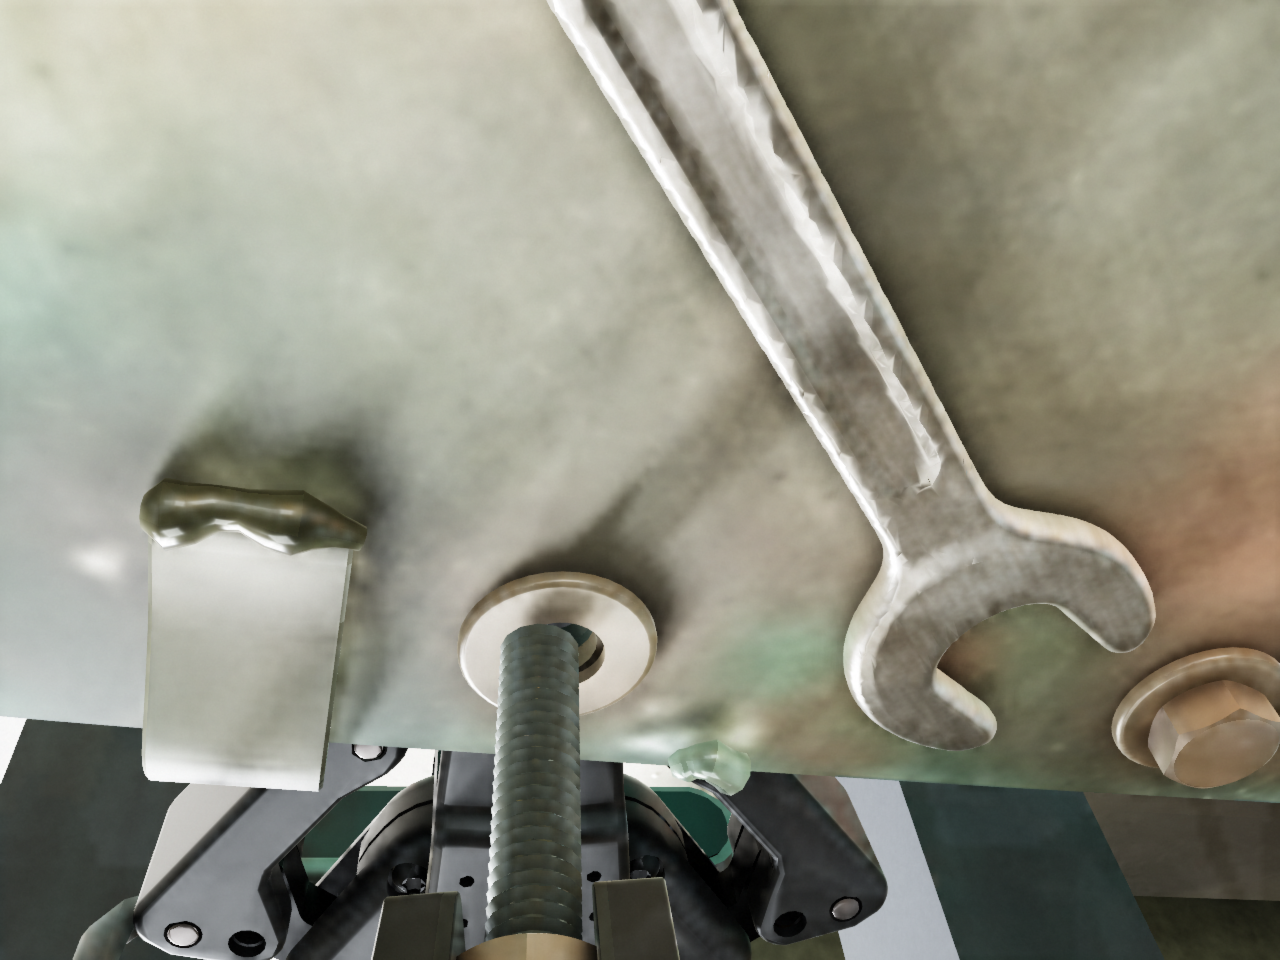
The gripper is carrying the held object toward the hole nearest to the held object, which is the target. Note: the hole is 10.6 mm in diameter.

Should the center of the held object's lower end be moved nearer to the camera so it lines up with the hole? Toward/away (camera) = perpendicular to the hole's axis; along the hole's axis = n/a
No

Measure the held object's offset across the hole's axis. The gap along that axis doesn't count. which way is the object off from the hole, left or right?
left

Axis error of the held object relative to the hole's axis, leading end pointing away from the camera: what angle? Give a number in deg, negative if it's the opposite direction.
-1

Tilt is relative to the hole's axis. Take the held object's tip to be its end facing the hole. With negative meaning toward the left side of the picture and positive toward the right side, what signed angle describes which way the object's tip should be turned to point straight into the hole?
-3°

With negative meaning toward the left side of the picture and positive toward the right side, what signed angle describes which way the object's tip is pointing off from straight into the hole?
+3°

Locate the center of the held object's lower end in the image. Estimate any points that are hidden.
(539, 646)

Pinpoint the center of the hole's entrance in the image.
(558, 655)

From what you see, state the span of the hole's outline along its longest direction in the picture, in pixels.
94 px

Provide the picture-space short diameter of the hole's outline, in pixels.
65 px

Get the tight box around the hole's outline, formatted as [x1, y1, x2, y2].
[511, 622, 605, 687]

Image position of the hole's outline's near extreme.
(556, 621)

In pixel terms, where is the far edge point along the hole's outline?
(560, 687)

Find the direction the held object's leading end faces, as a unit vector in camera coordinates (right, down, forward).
[-0.05, -0.63, 0.78]

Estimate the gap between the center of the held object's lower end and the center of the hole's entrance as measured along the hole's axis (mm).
1.5 mm

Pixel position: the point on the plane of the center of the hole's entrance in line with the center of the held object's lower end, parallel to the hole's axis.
(539, 637)
